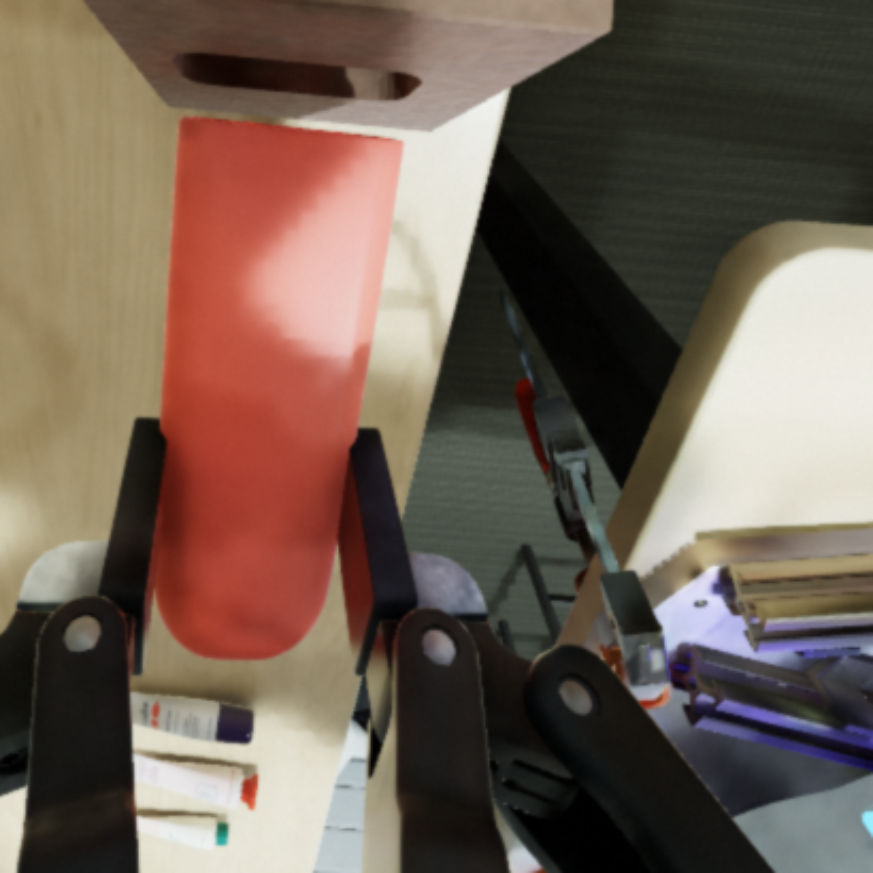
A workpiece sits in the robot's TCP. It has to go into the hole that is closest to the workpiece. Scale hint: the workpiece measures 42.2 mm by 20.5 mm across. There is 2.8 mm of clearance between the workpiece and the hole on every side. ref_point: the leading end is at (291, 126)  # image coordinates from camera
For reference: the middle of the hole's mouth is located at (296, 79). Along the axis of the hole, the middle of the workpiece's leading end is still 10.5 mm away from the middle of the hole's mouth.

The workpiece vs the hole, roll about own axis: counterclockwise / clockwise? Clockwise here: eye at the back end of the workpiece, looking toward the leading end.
clockwise

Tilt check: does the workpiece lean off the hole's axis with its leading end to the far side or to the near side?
near side

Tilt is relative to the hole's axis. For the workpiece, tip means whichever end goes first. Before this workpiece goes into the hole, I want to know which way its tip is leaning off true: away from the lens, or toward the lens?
Toward the lens

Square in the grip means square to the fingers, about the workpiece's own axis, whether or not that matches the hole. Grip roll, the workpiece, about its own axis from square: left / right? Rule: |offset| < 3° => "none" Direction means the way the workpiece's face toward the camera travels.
none

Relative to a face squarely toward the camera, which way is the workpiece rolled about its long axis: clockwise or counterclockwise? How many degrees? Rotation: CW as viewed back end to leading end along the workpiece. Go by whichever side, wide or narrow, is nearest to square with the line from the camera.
6° clockwise

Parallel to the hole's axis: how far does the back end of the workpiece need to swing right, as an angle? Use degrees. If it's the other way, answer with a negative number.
1
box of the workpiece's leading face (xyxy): [178, 114, 404, 140]
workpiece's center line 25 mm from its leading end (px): (277, 252)
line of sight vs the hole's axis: 76°
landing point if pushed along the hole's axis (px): (295, 73)
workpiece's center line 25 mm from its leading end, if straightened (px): (279, 256)
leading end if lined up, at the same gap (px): (291, 130)
